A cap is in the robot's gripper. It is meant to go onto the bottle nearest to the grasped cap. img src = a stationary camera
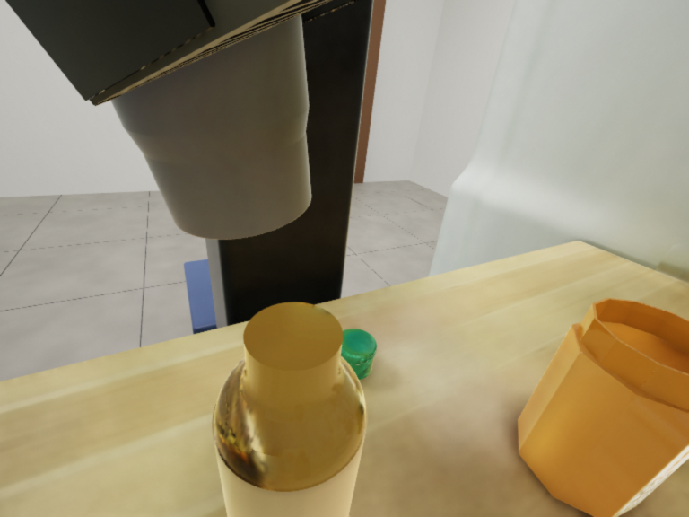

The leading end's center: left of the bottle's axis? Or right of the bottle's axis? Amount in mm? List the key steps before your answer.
Leading end at (245, 203), bottle at (294, 331)
Gap along the axis ≈ 33.3 mm
Pushed straight on, it lands at (252, 330)
Its miss has a component of 41.4 px left
Scale that way ≈ 4.08 px/mm
Offset = 41.4 / 4.08 = 10.1 mm
=> left, 10.1 mm
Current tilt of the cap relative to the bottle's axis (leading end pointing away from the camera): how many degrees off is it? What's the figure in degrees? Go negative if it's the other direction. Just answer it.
7
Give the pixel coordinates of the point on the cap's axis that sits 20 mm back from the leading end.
(218, 90)
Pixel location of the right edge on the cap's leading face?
(312, 195)
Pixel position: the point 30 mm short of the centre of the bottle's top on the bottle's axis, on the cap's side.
(297, 221)
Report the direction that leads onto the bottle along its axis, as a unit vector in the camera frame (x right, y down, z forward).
[-0.10, 0.87, 0.47]
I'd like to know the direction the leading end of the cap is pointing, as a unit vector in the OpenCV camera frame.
[0.03, 0.79, 0.61]
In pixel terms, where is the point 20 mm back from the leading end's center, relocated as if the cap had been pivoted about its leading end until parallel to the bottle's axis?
(239, 89)
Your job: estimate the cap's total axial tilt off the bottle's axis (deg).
11°
